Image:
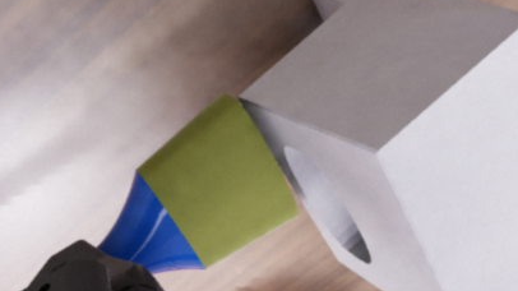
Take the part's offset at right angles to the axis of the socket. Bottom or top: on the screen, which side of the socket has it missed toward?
top
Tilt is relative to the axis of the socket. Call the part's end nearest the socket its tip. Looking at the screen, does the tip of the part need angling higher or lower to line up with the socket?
Higher
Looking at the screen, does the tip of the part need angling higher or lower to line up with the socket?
Higher
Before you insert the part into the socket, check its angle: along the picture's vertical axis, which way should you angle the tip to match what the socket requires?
Up
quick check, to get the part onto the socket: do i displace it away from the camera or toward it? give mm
toward the camera, 3.6 mm
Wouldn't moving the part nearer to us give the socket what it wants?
Yes
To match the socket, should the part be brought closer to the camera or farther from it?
Closer
